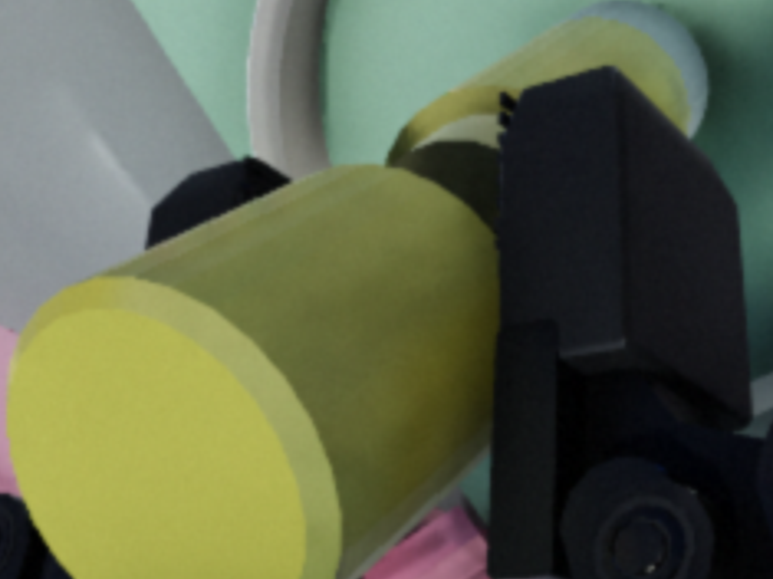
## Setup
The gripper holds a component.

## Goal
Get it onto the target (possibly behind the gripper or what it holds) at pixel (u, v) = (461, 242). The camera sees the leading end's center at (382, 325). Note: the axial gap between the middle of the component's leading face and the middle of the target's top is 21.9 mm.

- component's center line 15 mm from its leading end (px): (247, 417)
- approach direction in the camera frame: [0.31, -0.20, 0.93]
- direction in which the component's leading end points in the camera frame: [0.45, -0.20, 0.87]
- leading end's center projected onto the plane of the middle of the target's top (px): (482, 226)
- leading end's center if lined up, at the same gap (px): (358, 343)
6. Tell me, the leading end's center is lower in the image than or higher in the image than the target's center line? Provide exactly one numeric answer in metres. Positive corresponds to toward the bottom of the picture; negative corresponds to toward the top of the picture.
-0.0014
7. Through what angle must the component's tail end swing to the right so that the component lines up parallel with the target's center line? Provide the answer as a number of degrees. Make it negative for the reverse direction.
+9
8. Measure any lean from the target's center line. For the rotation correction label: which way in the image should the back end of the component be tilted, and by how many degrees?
Right, 9°
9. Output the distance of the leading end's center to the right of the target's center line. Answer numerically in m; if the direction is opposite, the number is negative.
+0.0016
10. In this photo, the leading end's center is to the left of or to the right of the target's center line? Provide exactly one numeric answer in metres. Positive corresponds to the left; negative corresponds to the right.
-0.0016
